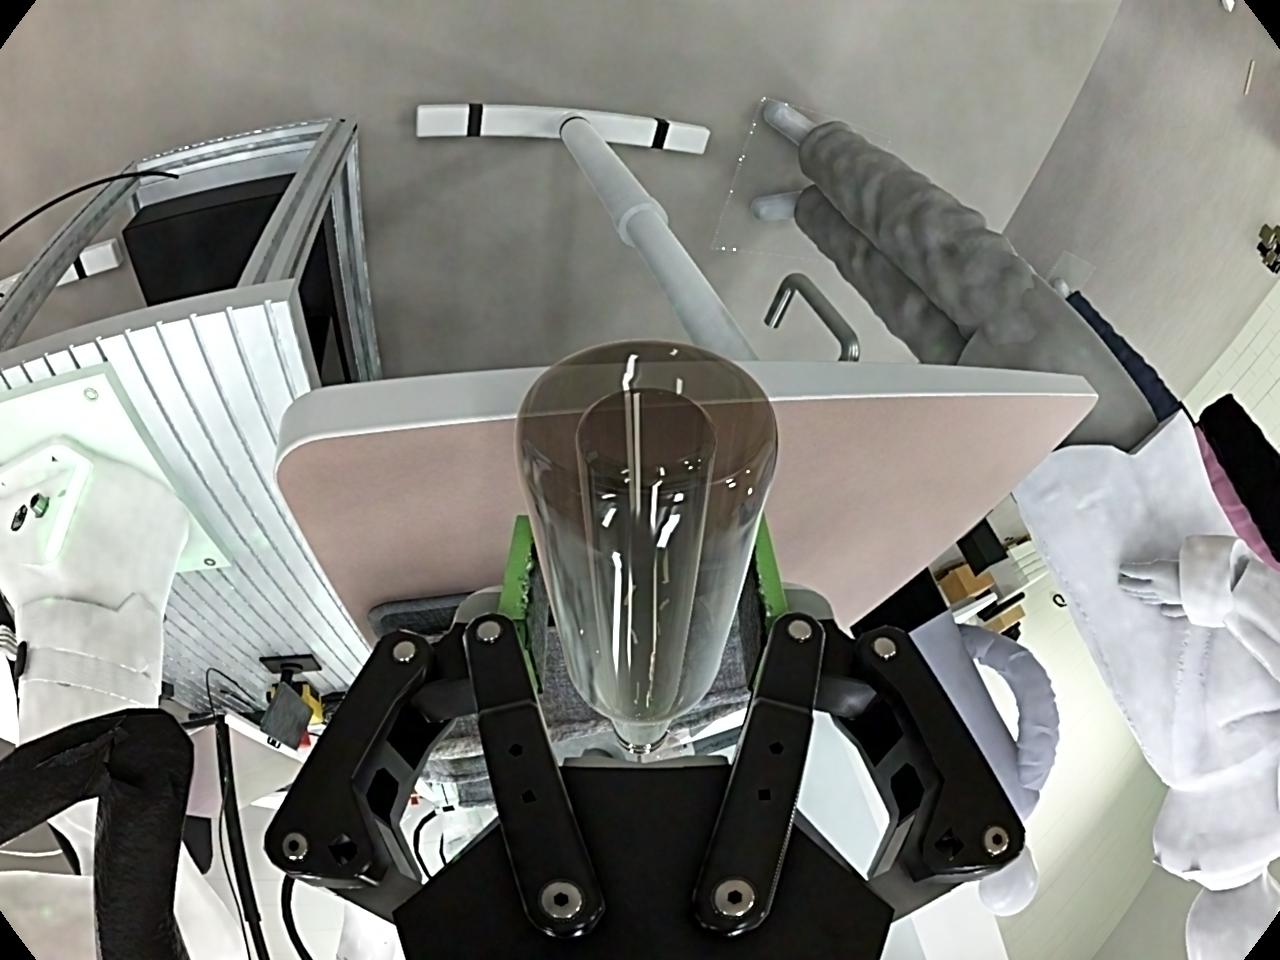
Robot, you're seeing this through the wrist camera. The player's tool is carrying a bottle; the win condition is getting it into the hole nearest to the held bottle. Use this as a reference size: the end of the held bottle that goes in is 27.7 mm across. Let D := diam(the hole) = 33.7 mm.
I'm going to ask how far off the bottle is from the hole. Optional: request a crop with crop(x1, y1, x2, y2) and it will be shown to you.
crop(490, 600, 770, 880)
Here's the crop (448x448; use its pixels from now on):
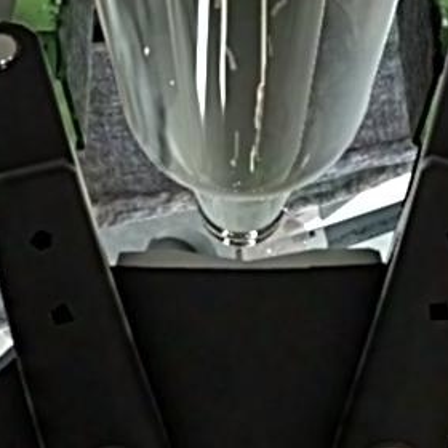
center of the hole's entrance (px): (181, 262)
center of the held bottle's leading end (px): (241, 209)
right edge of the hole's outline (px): (218, 263)
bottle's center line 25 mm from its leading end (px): (242, 184)
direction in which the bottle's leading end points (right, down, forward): [0.00, 0.70, 0.72]
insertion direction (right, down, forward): [-0.24, 0.60, 0.76]
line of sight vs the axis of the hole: 12°
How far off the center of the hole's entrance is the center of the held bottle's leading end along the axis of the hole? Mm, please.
Unclear from nearly end-on: about 122 to 163 mm. A side view would settle it.
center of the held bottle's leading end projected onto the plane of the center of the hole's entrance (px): (171, 261)
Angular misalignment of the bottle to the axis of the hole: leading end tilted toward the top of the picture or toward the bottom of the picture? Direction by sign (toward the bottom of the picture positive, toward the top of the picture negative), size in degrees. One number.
6
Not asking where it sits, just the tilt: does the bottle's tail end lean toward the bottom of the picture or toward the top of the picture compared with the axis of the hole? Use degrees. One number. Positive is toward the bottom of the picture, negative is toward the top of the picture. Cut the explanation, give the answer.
-6
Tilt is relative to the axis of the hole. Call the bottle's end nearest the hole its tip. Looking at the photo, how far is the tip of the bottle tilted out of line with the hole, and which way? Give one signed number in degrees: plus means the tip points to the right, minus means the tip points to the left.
13°
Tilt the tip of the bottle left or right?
Left
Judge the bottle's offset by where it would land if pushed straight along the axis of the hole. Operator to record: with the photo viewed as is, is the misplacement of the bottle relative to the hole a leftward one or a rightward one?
Leftward
